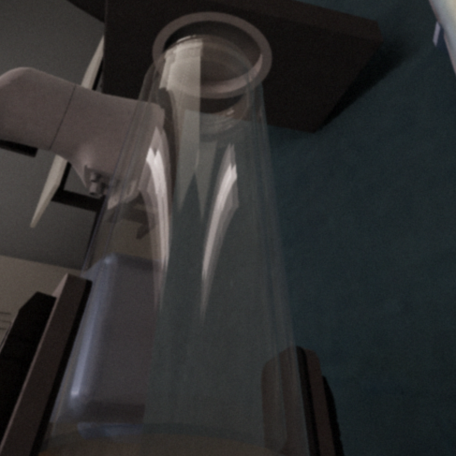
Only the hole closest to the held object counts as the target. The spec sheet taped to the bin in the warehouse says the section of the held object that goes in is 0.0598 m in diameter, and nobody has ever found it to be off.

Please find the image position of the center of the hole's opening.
[212, 60]
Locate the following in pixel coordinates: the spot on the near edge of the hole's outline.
[215, 20]
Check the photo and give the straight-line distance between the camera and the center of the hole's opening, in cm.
24.7 cm
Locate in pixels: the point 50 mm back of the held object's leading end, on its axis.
[200, 129]
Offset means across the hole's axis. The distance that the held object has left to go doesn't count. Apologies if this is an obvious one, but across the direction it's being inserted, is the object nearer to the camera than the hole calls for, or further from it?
further
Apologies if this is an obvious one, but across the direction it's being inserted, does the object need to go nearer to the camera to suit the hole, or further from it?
nearer
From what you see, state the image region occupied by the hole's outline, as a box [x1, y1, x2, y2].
[162, 20, 262, 92]
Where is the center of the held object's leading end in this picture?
[204, 77]
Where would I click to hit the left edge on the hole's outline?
[162, 55]
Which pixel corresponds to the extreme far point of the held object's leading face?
[201, 116]
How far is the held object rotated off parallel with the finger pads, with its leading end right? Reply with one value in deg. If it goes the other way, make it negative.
0
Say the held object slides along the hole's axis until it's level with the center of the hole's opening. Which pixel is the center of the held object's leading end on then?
[205, 66]
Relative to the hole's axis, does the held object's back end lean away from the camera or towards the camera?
towards
